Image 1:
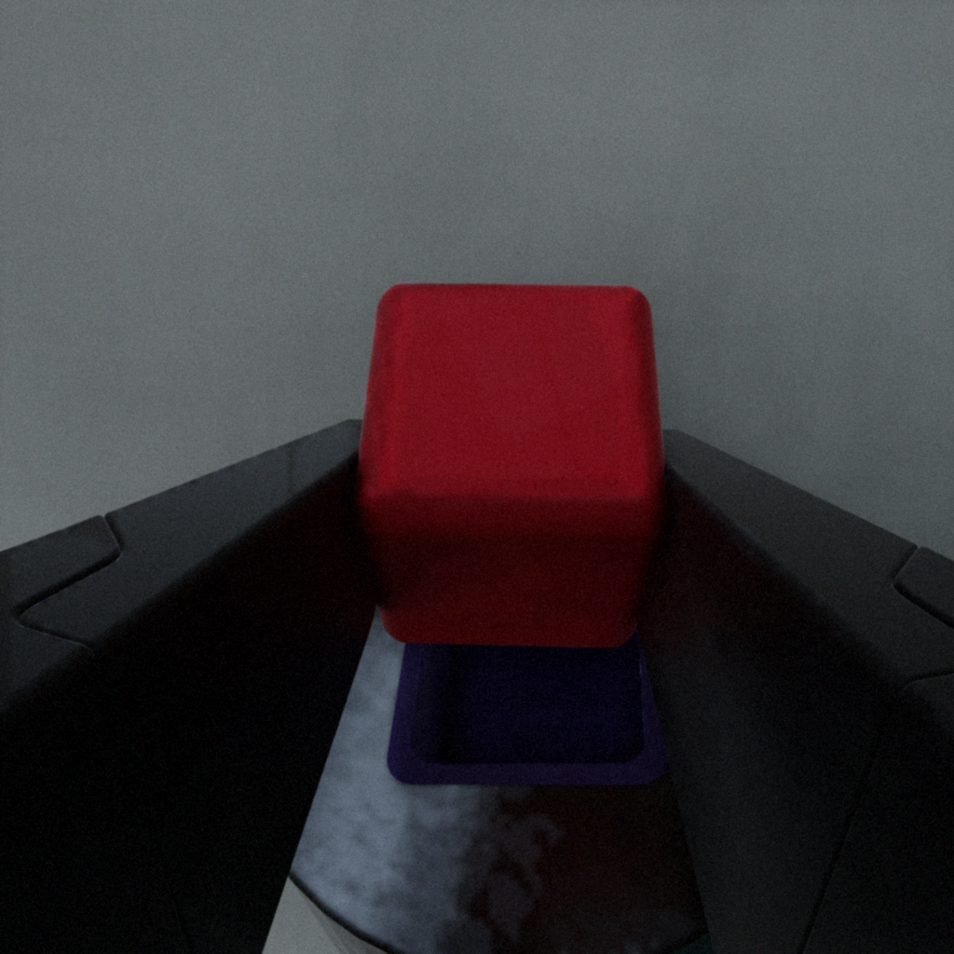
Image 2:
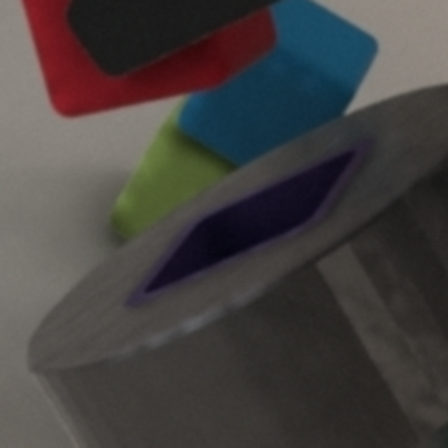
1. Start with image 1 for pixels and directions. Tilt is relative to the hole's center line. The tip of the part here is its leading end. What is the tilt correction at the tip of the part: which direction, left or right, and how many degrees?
Right, 5°
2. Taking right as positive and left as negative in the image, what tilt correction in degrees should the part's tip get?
5°
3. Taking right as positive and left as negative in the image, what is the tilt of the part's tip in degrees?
-5°
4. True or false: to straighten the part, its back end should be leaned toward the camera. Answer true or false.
false
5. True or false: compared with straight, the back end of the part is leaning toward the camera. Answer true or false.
true
